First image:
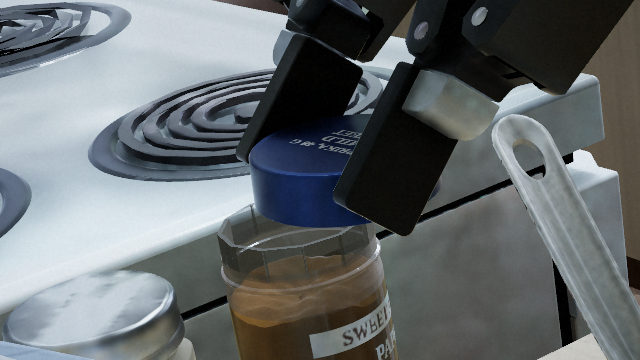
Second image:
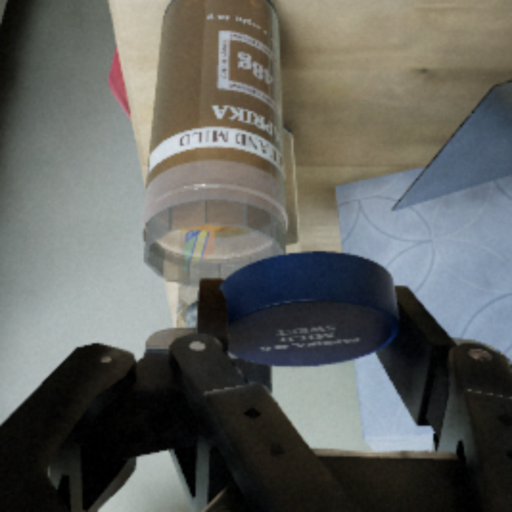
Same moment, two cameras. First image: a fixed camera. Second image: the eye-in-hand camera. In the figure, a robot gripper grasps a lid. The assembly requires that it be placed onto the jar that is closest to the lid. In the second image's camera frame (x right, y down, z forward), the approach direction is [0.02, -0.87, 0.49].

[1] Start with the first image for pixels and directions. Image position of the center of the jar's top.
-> [293, 218]

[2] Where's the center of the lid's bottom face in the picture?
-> [347, 191]

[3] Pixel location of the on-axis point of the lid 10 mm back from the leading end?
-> [343, 154]

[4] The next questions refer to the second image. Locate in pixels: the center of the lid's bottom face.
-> [303, 294]

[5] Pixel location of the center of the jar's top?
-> [213, 259]

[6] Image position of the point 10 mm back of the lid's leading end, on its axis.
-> [307, 327]

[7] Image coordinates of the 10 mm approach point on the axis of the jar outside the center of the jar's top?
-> [213, 289]

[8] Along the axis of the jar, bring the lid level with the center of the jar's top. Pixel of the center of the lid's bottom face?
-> [301, 254]

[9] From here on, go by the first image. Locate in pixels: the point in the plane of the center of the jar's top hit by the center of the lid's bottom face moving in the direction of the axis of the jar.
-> [355, 236]

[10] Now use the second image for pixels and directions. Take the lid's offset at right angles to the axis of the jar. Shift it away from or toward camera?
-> Away

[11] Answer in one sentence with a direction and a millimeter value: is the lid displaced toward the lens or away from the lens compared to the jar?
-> It is displaced 2.0 mm toward the lens.

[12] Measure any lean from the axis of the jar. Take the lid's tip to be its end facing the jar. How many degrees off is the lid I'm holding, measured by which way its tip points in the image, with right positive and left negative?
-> -2°

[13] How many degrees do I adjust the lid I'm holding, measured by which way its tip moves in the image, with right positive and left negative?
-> 2°

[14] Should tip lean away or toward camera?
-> toward

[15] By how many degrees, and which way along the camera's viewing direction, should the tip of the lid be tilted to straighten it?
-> 2° toward the camera
